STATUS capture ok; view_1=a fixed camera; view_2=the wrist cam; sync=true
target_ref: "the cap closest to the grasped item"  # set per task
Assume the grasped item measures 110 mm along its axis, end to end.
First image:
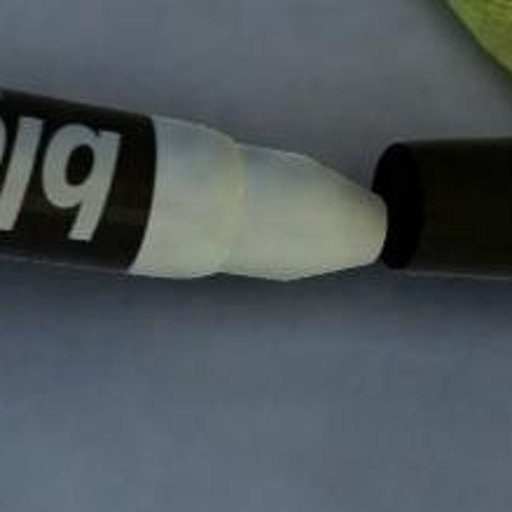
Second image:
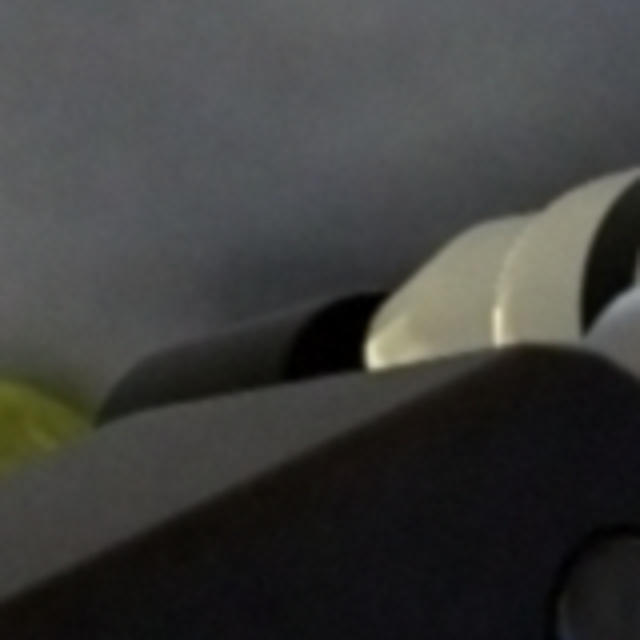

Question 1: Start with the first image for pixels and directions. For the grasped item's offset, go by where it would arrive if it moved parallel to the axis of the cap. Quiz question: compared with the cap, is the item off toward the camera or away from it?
Away from it
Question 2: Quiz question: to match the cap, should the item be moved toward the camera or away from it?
Toward it
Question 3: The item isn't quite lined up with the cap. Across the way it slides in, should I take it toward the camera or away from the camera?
toward
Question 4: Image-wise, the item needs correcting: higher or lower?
Higher
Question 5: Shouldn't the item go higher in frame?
Yes
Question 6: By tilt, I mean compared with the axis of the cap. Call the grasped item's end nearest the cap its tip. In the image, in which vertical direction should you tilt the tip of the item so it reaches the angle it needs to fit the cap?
Up
